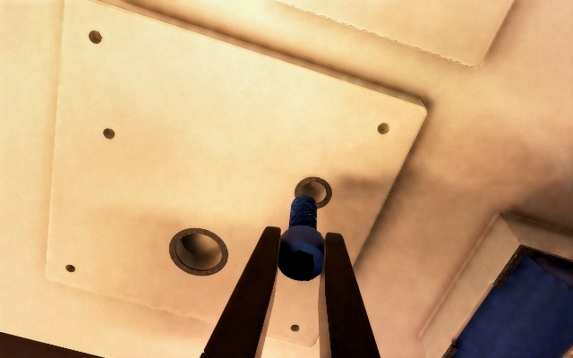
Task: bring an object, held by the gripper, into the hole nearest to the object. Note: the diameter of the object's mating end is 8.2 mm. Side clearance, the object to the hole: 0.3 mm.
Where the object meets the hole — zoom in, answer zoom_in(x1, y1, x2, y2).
zoom_in(240, 150, 360, 270)
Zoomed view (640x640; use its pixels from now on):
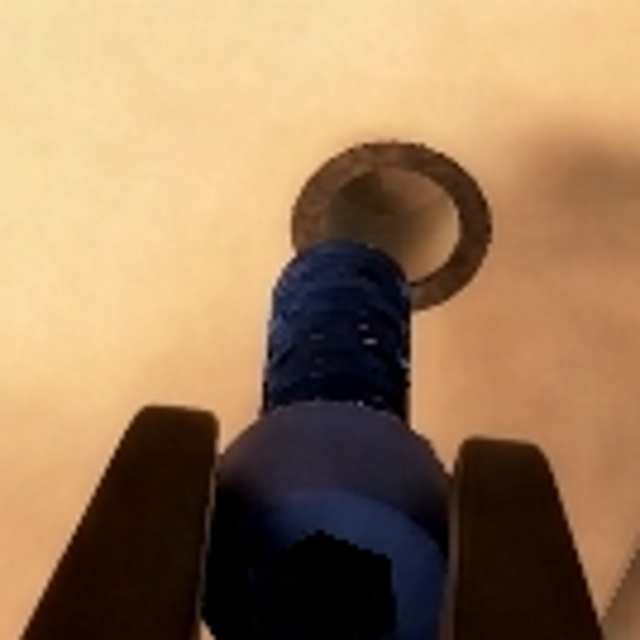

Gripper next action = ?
Move the object 3 mm right and 2 mm farther from the camera. Then push it straight in.
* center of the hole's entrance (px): (390, 230)
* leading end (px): (341, 299)
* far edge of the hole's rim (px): (389, 290)
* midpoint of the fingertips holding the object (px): (309, 451)
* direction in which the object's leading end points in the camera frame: [0.06, -0.47, 0.88]
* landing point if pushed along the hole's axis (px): (344, 201)
